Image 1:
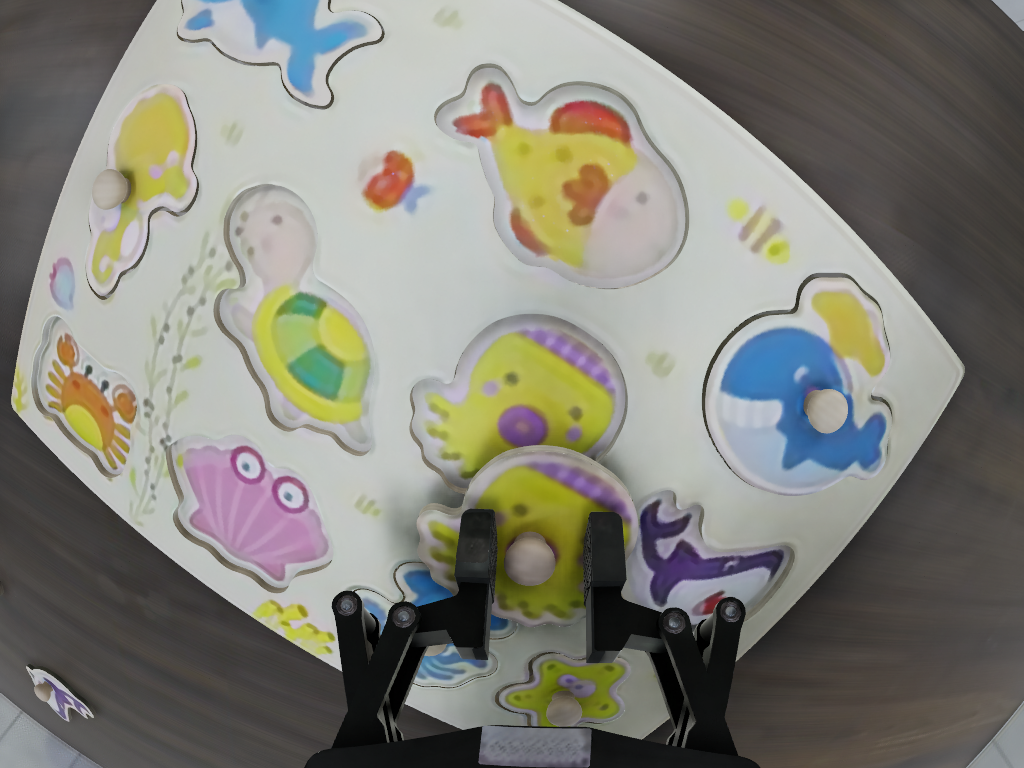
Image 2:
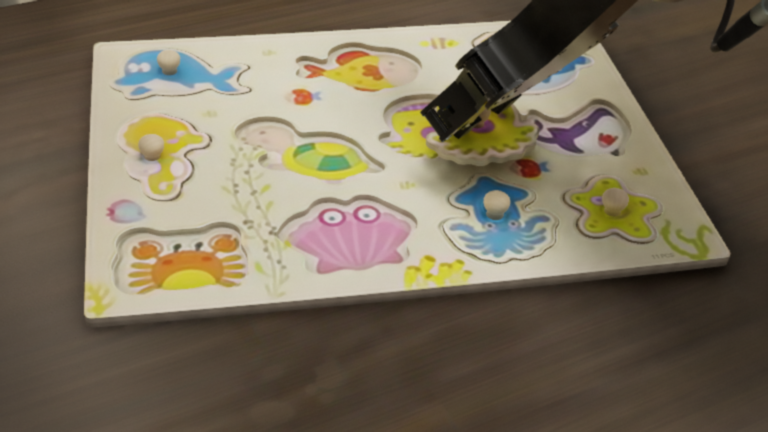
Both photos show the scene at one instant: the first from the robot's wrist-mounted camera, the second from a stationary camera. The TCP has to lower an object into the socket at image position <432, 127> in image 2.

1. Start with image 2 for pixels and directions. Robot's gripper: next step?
Swing the object's rear end 3° farther from the camera, pivoting on its leading end. Move the object 24.8 mm left and 16.7 mm farther from the camera. Then push it straight in.
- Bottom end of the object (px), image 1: (529, 546)
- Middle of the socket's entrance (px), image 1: (521, 427)
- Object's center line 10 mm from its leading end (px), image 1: (528, 568)
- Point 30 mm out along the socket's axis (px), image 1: (521, 473)
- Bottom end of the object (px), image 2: (479, 131)
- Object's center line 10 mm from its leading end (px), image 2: (481, 116)
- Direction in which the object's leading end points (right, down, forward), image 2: [-0.07, 0.71, 0.70]
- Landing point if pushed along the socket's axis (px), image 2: (476, 150)
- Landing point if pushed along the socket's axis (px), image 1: (528, 523)
